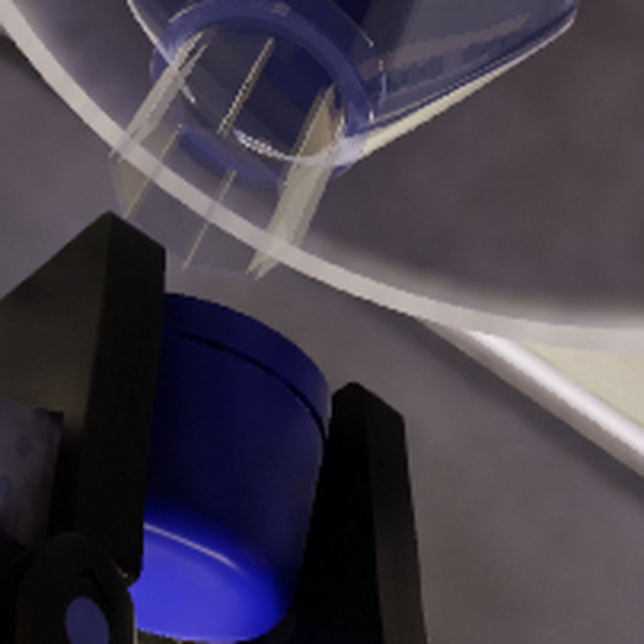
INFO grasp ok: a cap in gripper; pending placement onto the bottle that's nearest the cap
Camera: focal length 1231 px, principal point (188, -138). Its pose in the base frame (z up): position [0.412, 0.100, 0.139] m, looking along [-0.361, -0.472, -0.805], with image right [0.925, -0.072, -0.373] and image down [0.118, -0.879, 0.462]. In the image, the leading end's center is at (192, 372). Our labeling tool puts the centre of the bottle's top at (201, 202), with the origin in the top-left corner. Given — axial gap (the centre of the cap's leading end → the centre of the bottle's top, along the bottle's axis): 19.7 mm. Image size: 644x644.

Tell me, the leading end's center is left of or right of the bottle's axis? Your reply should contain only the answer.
right
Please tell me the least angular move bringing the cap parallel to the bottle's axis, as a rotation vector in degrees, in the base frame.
[-10, -6, 0]
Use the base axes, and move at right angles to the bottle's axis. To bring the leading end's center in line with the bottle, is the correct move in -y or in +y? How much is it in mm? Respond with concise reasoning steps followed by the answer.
Move right ≈ -7.9 mm, along [0.93, -0.38, 0.00]
Move away from the camera ≈ -2.9 mm, along [-0.38, -0.93, 0.00]
y: -7.9 × -0.38 + -2.9 × -0.93 = 5.7 mm
So: +y, 5.7 mm
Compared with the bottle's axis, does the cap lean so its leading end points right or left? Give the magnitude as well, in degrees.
left, 10°
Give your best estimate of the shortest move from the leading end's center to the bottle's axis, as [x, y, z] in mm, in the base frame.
[-6.2, 5.6, 0.0]
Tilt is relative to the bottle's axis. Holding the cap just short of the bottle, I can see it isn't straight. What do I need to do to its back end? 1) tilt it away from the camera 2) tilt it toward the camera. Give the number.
2
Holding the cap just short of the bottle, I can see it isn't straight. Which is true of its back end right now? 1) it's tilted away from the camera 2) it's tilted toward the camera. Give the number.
1
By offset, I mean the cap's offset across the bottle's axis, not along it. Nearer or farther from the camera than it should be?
farther
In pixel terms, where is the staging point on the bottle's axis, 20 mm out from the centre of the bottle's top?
(136, 325)
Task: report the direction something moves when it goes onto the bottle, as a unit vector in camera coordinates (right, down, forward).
[0.37, -0.46, 0.80]
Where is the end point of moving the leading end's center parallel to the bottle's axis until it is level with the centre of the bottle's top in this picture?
(250, 246)
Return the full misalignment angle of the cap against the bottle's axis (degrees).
12°
